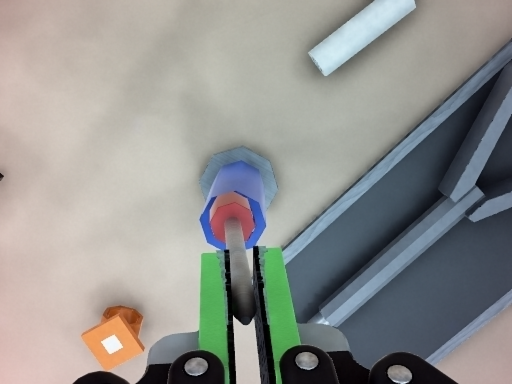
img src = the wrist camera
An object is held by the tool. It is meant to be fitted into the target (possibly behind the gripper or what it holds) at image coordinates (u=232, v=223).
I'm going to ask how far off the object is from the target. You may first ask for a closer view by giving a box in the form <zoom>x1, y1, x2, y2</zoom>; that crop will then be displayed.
<zoom>150, 130, 270, 250</zoom>
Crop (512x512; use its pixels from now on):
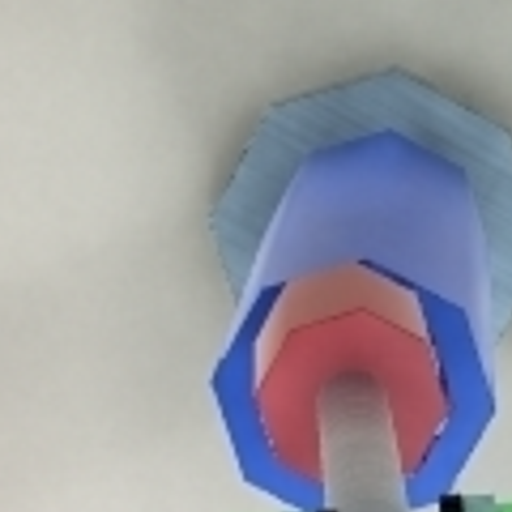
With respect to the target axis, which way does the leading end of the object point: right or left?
Left
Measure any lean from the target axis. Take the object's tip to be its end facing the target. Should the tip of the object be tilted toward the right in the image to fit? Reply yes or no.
yes
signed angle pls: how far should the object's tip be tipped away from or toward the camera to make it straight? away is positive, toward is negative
-2°
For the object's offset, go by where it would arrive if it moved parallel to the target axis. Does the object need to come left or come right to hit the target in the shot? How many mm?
Right, 2 mm
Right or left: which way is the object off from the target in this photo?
It's off to the left.
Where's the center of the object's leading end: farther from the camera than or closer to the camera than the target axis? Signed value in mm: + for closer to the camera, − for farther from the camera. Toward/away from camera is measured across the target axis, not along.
8
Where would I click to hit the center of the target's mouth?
(353, 397)
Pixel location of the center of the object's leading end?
(345, 348)
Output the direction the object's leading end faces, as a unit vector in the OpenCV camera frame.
[-0.08, -0.22, 0.97]
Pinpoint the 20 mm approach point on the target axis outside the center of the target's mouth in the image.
(344, 454)
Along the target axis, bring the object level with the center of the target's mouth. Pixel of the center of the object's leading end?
(349, 323)
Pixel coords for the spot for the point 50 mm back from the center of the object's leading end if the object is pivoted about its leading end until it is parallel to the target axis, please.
(316, 508)
